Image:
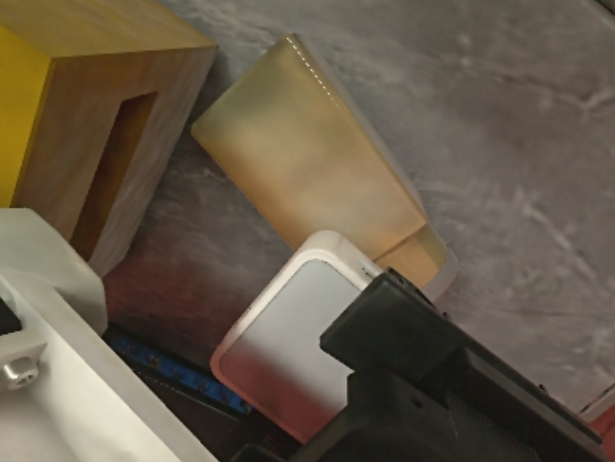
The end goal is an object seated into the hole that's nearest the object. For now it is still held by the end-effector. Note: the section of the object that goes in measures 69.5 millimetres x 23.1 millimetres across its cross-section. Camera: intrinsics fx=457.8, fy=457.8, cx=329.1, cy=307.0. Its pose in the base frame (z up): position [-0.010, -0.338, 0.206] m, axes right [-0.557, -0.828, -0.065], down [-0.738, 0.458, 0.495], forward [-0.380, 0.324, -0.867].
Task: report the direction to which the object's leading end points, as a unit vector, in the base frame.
[0.95, 0.29, -0.11]

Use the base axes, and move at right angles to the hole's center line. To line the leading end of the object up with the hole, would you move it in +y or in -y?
-y

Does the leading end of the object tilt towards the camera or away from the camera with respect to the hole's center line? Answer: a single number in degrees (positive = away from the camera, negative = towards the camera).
2

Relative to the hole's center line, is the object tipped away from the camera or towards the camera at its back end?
Towards

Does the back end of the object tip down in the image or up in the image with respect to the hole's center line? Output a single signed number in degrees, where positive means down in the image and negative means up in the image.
8

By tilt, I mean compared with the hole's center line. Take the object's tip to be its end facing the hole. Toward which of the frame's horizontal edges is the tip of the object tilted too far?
Toward the top edge

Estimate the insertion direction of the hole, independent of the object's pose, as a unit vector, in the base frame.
[0.92, 0.39, 0.00]

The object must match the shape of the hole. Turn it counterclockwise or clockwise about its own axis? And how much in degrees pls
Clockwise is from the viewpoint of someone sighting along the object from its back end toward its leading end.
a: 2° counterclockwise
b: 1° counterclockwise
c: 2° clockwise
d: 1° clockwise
a

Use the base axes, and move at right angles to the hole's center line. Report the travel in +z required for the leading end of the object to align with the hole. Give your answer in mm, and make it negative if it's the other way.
2.4

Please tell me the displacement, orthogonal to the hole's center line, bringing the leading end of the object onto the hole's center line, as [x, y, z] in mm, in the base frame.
[1.7, -4.0, 2.4]

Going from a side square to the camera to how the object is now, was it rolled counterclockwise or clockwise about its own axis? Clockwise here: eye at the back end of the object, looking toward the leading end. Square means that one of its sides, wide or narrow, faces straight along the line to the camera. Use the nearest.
Counterclockwise

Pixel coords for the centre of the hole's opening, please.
x=103, y=194

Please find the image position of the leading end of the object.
x=260, y=295

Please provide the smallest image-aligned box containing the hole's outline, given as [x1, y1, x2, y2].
[51, 90, 160, 291]

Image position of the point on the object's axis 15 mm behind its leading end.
x=292, y=320

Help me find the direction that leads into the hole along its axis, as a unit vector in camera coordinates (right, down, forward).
[-0.83, -0.50, -0.23]

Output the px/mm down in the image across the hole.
3.0

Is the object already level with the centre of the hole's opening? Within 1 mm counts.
No

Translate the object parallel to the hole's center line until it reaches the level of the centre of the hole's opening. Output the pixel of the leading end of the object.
x=102, y=202

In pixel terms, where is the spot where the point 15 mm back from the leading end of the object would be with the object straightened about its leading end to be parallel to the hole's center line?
x=295, y=316
